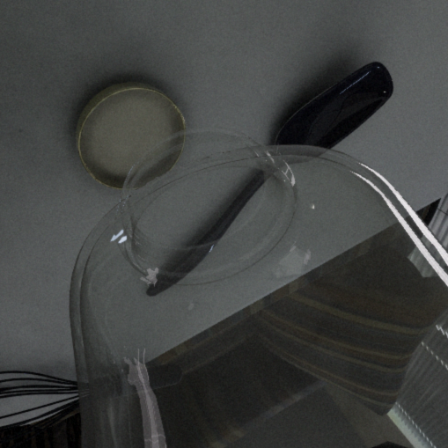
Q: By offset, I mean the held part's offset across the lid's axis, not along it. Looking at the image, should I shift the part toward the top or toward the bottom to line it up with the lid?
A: Shift it toward the bottom of the image.

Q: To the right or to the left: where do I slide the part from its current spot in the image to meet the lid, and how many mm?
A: To the left, 3.0 mm

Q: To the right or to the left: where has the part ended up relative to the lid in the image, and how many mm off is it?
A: To the right, 3.0 mm

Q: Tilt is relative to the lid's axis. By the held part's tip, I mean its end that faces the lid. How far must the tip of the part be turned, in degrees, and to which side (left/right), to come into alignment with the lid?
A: 11 degrees, left
